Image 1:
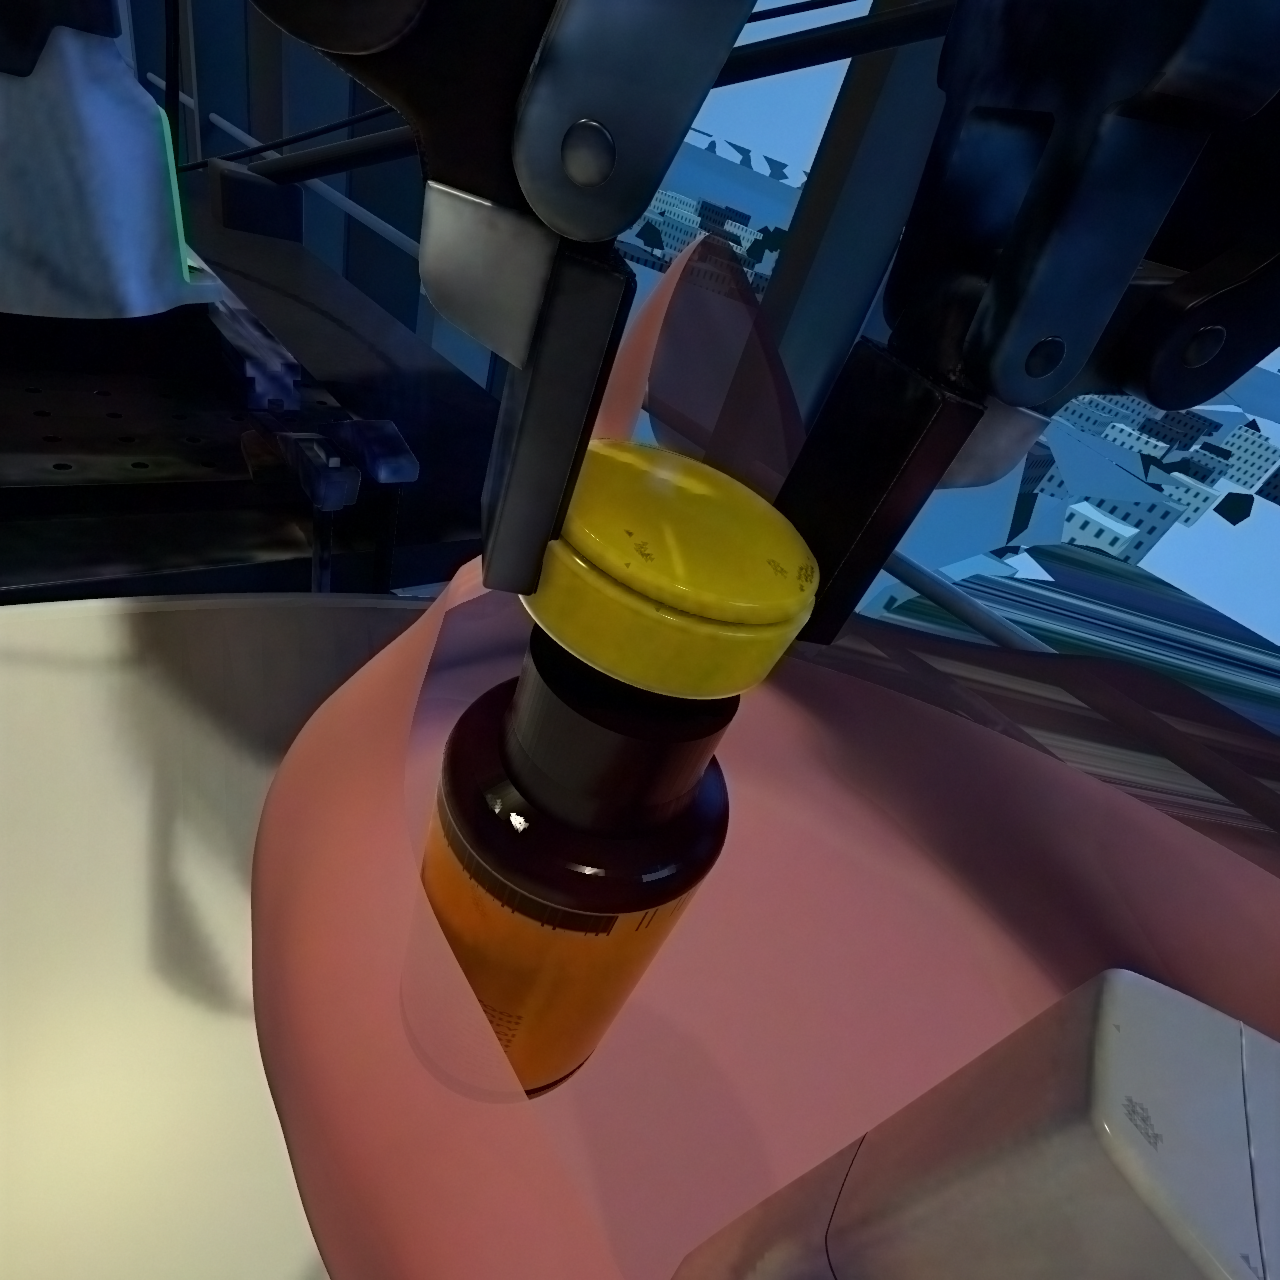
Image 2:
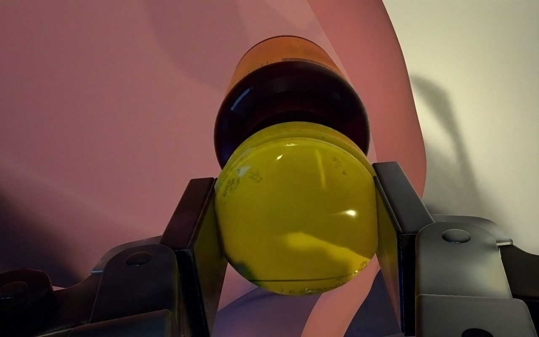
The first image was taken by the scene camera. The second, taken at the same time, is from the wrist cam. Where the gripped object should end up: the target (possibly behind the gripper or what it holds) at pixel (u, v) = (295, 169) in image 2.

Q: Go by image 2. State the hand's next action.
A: Tilt the gripped object's back end 3 degrees to the right, pivoting on its leading end. Move the gripped object 5.1 mm nearer to the camera. Then guide it straight on.
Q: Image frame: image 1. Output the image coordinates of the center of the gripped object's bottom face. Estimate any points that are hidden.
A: (649, 597)
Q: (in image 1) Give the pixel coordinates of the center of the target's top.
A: (638, 660)
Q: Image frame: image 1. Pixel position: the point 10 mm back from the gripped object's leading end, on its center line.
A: (675, 540)
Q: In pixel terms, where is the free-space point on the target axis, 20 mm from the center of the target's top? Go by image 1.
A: (685, 543)
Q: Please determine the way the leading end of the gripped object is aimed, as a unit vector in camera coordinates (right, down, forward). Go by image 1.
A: [-0.35, 0.74, 0.57]
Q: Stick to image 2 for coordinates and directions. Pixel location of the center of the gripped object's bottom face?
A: (297, 198)
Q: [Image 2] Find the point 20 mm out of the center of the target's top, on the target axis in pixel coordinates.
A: (299, 199)
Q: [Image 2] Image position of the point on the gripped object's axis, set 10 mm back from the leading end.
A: (297, 215)
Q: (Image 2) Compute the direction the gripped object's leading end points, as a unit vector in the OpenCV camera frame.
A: [0.06, -0.33, 0.94]
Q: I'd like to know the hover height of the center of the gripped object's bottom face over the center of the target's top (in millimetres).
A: 7.6 mm
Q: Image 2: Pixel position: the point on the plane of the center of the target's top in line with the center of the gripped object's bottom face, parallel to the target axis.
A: (296, 187)
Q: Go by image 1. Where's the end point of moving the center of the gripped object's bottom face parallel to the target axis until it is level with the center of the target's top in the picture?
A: (633, 637)
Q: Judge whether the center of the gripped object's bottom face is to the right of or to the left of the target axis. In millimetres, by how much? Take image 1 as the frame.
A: Left, 1.9 mm
